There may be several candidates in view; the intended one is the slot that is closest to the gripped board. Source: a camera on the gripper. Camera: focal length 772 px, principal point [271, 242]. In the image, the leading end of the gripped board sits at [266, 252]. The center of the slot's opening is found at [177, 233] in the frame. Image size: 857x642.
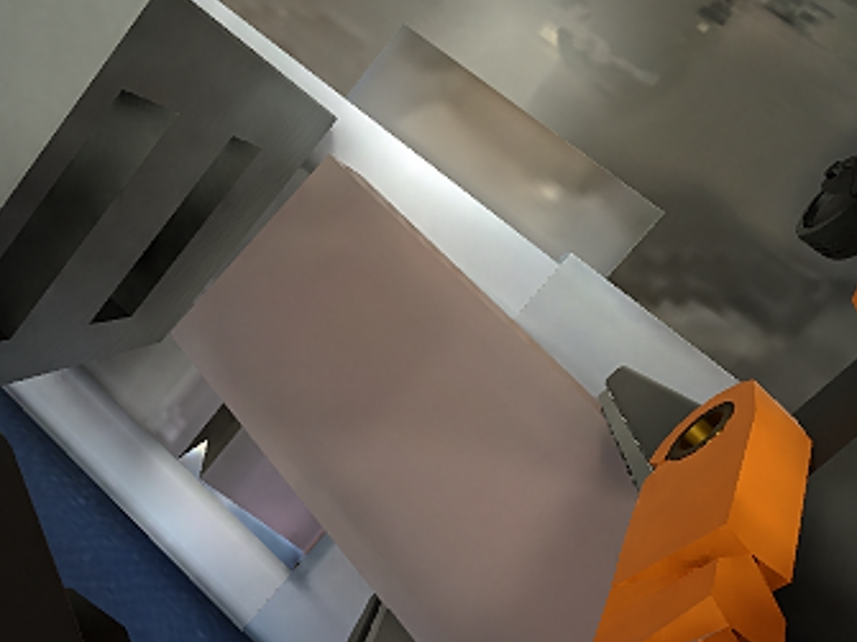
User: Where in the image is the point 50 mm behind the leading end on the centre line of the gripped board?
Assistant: [453, 455]

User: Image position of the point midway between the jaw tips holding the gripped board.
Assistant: [539, 535]

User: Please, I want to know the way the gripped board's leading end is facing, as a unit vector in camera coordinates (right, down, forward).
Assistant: [-0.62, -0.67, 0.40]

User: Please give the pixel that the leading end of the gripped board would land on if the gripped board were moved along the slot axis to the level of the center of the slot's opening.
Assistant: [205, 198]

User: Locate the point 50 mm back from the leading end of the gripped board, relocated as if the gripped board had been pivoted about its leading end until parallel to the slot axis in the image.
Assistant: [473, 432]

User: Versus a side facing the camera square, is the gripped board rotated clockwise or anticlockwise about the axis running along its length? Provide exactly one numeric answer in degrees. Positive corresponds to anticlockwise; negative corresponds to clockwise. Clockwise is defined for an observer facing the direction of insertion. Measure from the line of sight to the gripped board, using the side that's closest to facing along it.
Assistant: 14

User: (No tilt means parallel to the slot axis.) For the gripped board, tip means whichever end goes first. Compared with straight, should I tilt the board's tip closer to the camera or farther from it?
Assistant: Closer to the camera.

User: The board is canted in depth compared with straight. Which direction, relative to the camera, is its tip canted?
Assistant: Away from the camera

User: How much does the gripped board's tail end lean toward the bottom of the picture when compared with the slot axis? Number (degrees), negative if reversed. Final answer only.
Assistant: 6

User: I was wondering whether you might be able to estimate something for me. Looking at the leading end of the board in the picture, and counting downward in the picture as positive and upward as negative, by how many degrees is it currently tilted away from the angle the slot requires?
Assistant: -6°

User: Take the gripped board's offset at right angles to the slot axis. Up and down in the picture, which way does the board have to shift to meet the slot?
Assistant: Down
